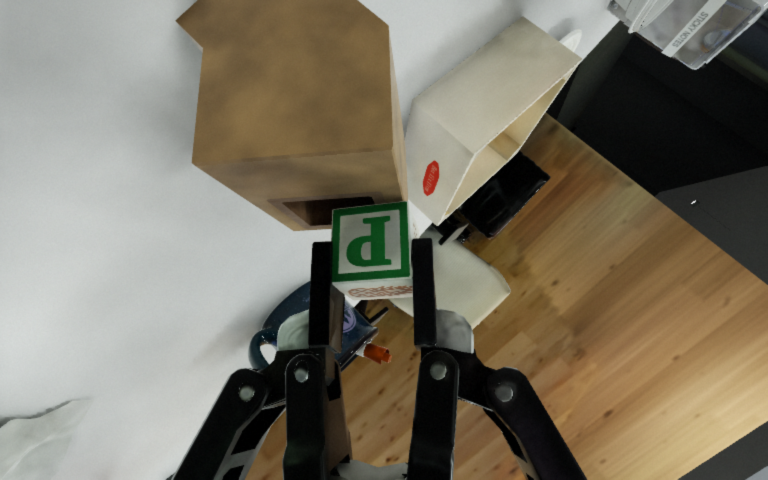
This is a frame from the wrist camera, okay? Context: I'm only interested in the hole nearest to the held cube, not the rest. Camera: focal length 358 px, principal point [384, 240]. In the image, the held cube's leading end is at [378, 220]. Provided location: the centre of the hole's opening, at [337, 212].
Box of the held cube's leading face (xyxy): [331, 199, 419, 236]
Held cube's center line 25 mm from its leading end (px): [379, 279]
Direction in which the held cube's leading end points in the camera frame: [-0.01, -0.93, 0.37]
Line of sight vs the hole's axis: 73 degrees
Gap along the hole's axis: 2.7 mm
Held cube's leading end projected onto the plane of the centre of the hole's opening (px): [378, 213]
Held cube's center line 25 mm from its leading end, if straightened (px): [380, 281]
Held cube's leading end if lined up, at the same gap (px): [337, 219]
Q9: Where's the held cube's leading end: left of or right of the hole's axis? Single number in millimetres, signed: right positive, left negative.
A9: 16.7
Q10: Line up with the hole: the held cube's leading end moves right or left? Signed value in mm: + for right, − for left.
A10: -16.7
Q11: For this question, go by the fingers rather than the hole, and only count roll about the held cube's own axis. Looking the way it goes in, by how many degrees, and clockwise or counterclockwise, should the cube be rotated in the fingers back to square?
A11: It should be rotated 5° clockwise back to square.
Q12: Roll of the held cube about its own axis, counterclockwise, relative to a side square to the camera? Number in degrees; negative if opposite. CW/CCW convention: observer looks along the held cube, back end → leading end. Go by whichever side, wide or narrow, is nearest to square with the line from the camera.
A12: 13
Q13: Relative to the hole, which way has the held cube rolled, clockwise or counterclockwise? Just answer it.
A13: Counterclockwise
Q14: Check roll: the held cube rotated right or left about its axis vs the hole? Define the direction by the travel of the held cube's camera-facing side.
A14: Left
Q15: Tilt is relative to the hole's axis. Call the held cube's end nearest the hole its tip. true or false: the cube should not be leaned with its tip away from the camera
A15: true
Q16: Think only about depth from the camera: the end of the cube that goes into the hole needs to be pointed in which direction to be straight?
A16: Toward the camera
